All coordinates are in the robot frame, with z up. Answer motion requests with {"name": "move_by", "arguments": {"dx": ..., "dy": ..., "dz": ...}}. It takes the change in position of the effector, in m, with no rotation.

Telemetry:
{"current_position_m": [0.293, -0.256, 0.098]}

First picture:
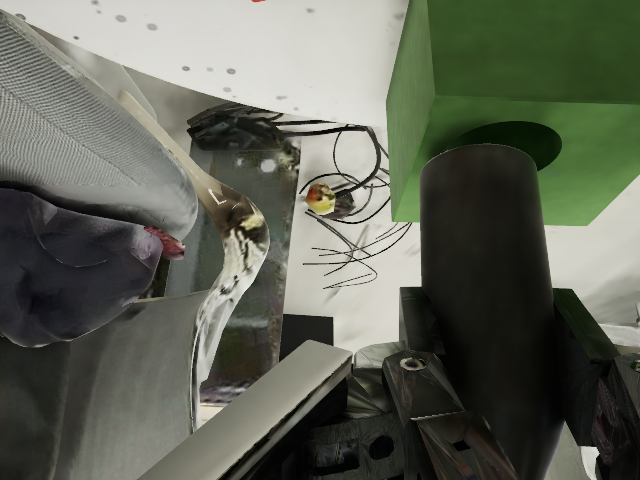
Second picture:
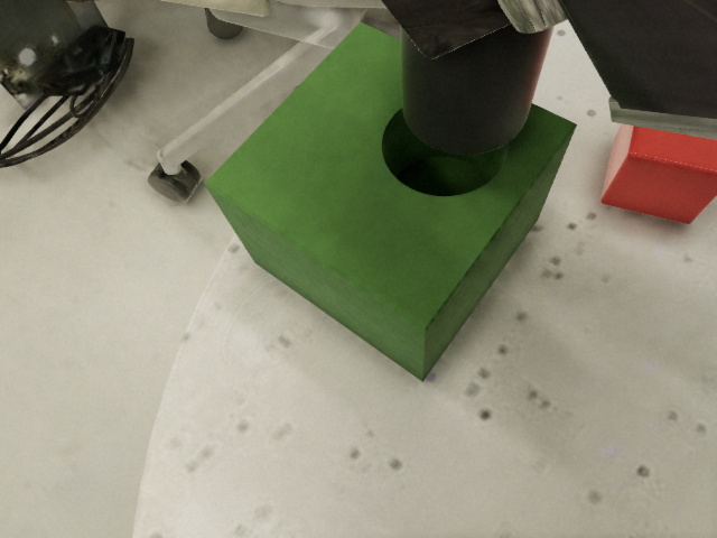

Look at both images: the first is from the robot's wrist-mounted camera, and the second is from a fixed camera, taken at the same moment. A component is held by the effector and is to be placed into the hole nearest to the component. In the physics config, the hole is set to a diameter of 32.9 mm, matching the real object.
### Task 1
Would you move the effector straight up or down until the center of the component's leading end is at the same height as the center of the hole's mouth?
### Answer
{"name": "move_by", "arguments": {"dx": 0.000, "dy": 0.000, "dz": -0.006}}

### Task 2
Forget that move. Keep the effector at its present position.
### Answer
{"name": "move_by", "arguments": {"dx": 0.000, "dy": 0.000, "dz": 0.000}}
